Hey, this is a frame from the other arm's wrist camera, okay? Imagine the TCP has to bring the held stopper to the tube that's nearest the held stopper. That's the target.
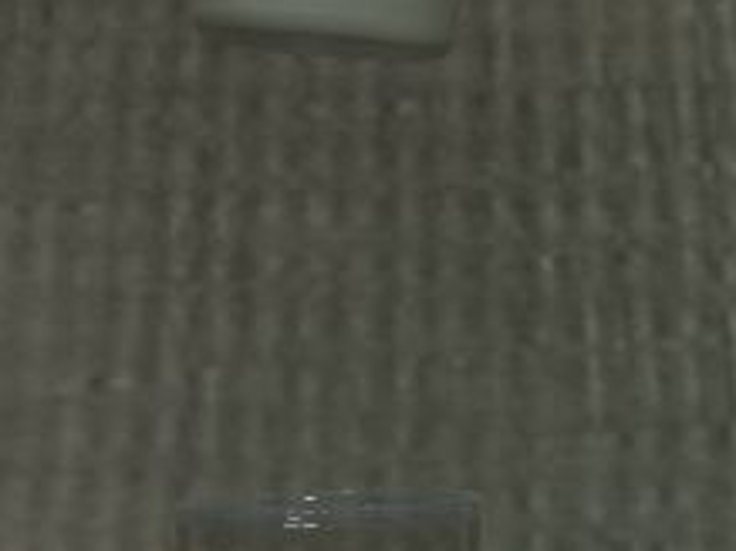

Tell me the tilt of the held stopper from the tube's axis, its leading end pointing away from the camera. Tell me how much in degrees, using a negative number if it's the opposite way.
3

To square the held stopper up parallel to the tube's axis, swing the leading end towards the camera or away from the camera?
towards
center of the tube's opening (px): (327, 498)
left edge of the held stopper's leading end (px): (188, 36)
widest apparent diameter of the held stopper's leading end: 265 px
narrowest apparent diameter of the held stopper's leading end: 23 px
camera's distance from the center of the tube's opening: 14.3 cm
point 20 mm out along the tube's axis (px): (321, 175)
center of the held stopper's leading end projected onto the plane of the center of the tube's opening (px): (328, 498)

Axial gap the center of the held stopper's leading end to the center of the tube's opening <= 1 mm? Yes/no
no
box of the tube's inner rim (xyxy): [190, 489, 463, 508]
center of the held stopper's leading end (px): (320, 48)
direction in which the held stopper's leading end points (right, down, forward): [-0.10, 0.96, 0.25]

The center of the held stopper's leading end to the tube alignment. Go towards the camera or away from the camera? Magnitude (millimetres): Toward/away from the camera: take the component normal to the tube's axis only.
Can't tell exactly from this view: probably between 5 mm towards and 9 mm away. A closer look or another angle would help.
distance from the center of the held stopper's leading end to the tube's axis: 0 mm
